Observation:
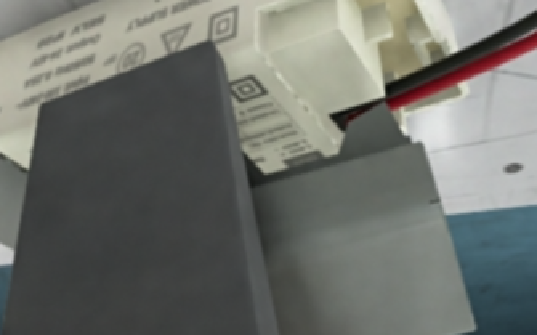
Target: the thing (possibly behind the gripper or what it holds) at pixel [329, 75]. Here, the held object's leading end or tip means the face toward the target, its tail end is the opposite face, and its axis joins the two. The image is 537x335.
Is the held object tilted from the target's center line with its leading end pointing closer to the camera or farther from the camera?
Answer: farther
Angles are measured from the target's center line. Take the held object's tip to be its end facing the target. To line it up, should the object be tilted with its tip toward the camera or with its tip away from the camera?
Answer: Tilt it 2° with its tip toward the camera.
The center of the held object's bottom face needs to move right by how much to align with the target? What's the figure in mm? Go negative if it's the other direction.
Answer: 0.2
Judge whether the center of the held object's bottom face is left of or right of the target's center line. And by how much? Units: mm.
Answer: 0.2 mm left
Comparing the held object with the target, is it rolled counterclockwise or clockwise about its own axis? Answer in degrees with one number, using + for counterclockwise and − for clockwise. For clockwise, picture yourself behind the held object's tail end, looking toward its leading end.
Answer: -11
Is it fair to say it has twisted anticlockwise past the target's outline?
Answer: No
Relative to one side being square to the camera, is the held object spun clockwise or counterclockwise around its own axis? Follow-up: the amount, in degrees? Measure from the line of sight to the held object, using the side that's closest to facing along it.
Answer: 9° counterclockwise
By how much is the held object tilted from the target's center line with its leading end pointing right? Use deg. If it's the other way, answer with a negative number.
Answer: -5
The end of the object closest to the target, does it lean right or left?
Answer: It leans left.
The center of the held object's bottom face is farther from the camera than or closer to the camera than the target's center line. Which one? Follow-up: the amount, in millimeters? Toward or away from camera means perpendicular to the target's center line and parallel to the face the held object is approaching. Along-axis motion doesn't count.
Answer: 0.6 mm farther
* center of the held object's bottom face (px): (336, 189)
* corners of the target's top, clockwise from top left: (265, 53), (339, 26), (387, 96), (320, 117)
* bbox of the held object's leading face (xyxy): [218, 96, 427, 259]
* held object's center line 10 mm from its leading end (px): (347, 255)
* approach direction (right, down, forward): [-0.06, -0.71, 0.70]
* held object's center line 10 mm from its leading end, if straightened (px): (340, 257)
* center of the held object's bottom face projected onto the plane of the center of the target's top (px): (328, 78)
